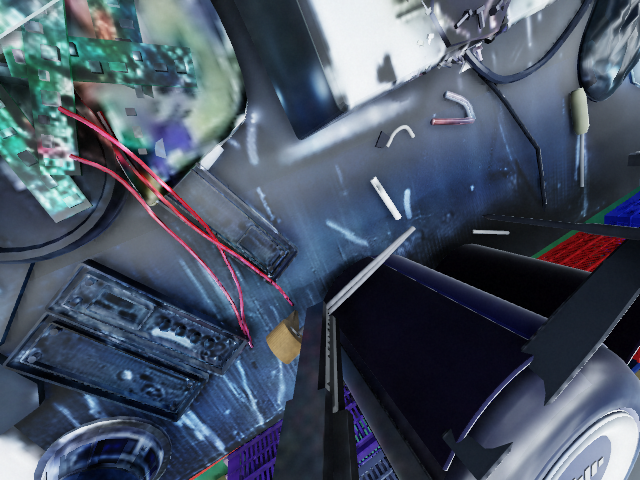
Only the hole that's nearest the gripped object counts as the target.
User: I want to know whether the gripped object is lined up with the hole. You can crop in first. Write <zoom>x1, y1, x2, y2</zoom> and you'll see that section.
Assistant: <zoom>260, 270, 360, 370</zoom>
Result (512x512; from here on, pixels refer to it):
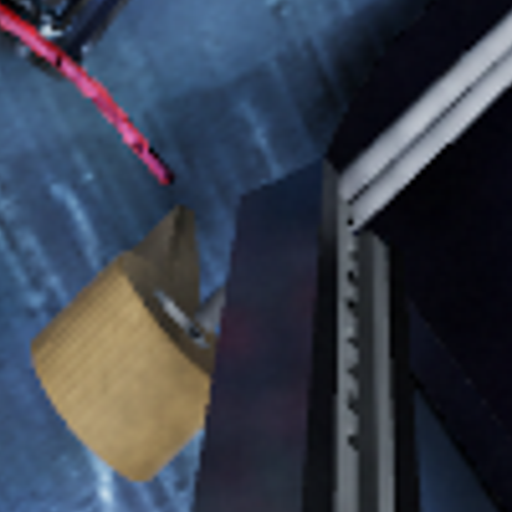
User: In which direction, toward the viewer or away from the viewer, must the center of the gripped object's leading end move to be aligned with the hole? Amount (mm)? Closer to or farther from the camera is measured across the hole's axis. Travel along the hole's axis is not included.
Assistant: Can't tell exactly from this view: somewhere between 11 mm toward and 1 mm away. A closer look or another angle would help.
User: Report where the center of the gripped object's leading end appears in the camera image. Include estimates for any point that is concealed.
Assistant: (211, 330)
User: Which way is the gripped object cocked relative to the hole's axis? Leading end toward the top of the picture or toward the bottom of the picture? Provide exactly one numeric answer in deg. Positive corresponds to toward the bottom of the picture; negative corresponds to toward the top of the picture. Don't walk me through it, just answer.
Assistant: -1
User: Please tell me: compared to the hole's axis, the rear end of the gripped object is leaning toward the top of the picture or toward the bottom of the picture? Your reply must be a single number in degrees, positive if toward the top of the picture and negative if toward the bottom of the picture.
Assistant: -1
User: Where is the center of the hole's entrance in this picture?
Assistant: (181, 319)
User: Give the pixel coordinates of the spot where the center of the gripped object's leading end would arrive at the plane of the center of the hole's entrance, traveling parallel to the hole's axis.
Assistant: (203, 338)
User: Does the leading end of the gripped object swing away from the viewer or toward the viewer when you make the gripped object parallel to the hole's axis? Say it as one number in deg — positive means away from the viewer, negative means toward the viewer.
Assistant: -4
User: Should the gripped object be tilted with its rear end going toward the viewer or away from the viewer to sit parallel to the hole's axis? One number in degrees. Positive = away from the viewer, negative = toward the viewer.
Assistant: +4
